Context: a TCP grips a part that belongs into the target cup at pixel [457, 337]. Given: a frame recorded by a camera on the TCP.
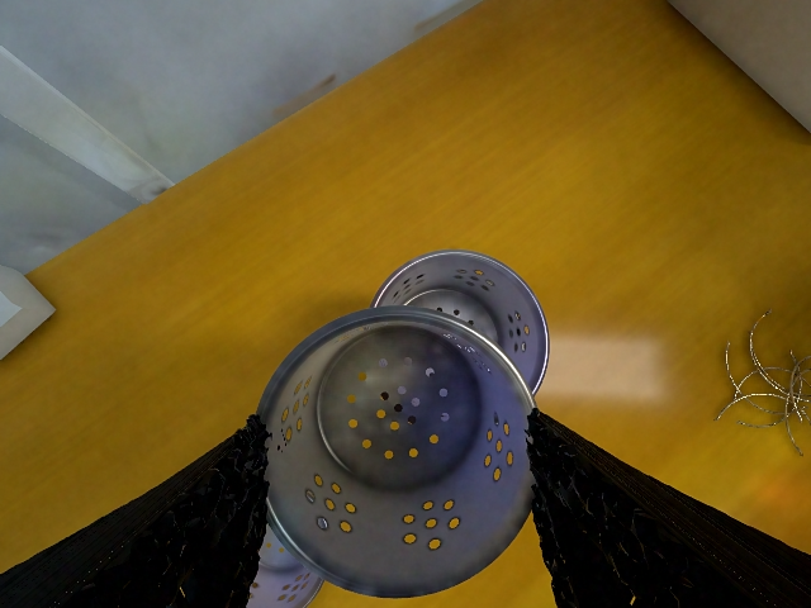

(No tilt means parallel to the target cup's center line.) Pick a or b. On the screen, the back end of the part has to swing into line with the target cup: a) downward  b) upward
b

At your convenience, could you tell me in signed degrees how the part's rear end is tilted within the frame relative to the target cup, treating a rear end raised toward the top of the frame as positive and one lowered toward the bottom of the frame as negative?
-10°

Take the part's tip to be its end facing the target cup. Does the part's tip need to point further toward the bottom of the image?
Yes

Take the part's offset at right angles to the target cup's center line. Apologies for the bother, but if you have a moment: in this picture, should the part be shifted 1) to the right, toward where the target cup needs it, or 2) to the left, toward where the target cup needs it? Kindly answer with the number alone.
1

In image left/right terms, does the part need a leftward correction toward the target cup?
No

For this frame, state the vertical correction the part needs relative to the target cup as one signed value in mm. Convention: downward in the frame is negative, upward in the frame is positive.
+25.5 mm

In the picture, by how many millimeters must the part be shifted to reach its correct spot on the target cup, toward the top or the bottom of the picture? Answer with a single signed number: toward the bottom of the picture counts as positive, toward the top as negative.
-25.5 mm
